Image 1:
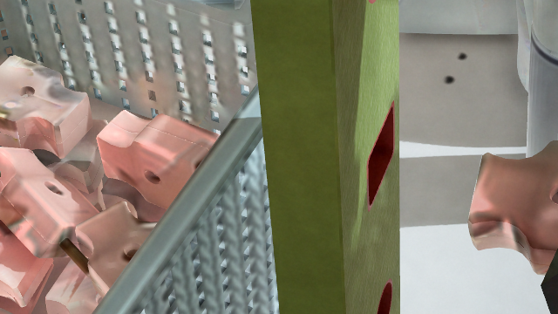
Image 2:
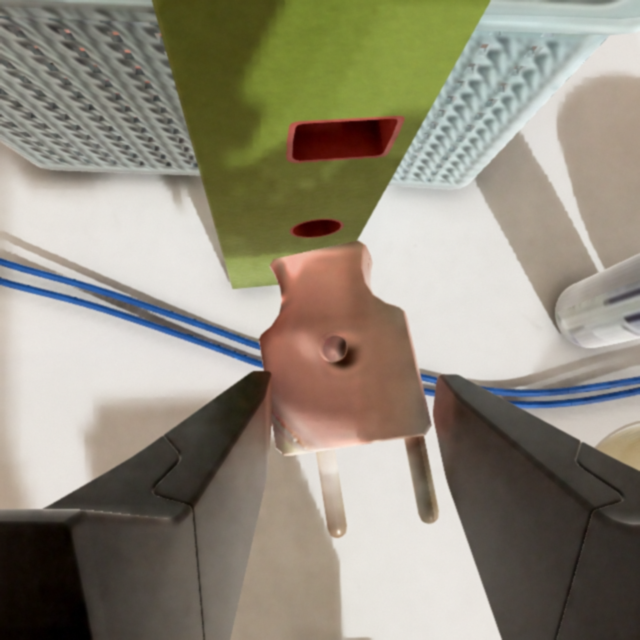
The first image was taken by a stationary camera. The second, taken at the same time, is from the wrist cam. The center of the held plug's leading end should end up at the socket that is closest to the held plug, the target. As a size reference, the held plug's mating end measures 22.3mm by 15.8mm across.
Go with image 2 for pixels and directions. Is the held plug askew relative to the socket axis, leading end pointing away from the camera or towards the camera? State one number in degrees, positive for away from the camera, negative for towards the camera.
7
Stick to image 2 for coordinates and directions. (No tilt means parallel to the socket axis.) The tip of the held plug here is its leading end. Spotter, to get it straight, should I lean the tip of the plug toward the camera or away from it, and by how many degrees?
Toward the camera, 7°
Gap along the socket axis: 28 mm
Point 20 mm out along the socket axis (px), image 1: (455, 170)
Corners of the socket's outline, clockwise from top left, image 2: (294, 124), (400, 118), (382, 155), (290, 161)
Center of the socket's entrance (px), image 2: (342, 141)
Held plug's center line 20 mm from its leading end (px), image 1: (555, 208)
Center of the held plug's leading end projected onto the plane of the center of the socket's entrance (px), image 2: (307, 146)
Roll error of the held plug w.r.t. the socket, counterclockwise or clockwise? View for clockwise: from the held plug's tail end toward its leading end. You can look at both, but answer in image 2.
Counterclockwise
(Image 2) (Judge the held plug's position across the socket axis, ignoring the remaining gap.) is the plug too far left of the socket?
yes
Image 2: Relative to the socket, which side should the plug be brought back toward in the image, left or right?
Right
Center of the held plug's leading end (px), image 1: (476, 201)
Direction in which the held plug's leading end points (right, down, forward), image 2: [-0.14, -0.95, 0.27]
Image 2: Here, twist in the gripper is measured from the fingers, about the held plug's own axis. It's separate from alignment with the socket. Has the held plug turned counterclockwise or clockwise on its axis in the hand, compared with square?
Counterclockwise
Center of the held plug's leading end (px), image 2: (321, 258)
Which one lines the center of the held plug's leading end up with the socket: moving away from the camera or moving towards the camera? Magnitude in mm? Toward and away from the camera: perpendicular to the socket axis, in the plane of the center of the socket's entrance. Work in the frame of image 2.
0 mm
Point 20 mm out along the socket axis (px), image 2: (353, 221)
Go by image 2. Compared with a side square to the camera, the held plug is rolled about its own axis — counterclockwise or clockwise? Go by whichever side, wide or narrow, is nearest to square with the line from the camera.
Counterclockwise
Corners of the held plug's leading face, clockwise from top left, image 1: (480, 149), (488, 178), (473, 252), (463, 224)
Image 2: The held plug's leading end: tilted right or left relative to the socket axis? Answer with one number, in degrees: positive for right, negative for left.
-2
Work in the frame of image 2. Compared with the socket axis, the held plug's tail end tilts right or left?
Right
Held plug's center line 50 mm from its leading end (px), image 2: (356, 483)
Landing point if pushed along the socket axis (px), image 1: (372, 181)
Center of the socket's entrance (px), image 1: (381, 156)
